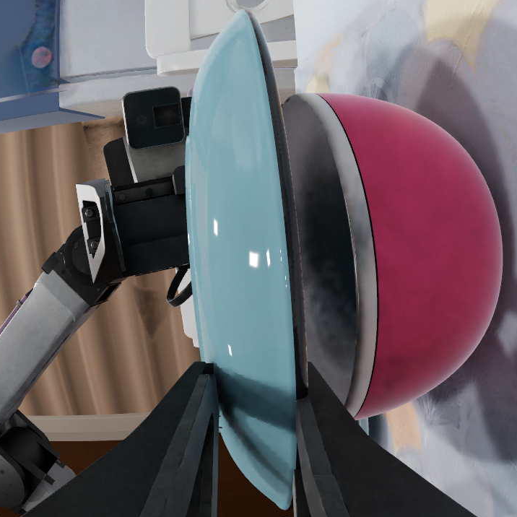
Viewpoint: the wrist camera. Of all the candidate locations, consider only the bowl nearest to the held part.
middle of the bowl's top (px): (298, 260)
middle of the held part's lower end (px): (252, 260)
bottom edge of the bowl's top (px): (313, 415)
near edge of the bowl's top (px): (355, 256)
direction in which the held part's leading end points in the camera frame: [0.98, -0.08, 0.16]
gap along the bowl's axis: 16.4 mm
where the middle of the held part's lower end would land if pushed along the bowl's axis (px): (294, 256)
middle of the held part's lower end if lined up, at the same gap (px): (254, 265)
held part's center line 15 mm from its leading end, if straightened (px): (213, 264)
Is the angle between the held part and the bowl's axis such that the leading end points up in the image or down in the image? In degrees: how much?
1° down
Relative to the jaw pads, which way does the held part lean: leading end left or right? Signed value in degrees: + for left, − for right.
-82
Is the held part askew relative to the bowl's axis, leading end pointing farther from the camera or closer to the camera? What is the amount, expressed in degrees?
1° closer
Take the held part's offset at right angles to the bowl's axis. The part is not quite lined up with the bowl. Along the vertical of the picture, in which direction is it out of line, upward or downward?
Upward
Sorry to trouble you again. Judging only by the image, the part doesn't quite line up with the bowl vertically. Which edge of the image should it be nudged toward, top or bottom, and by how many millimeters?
Bottom, 1.9 mm
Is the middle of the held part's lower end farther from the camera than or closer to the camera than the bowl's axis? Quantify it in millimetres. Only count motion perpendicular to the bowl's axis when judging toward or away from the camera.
5.5 mm farther
